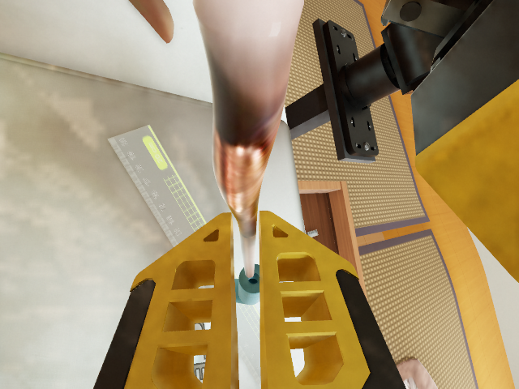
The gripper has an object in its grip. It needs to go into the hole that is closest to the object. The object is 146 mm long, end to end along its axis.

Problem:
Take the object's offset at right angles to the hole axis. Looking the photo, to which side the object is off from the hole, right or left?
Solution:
Left
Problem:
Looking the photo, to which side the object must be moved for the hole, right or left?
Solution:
Right
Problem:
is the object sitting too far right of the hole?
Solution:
no
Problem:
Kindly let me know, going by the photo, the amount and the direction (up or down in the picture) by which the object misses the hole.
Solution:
Up, 1.7 mm
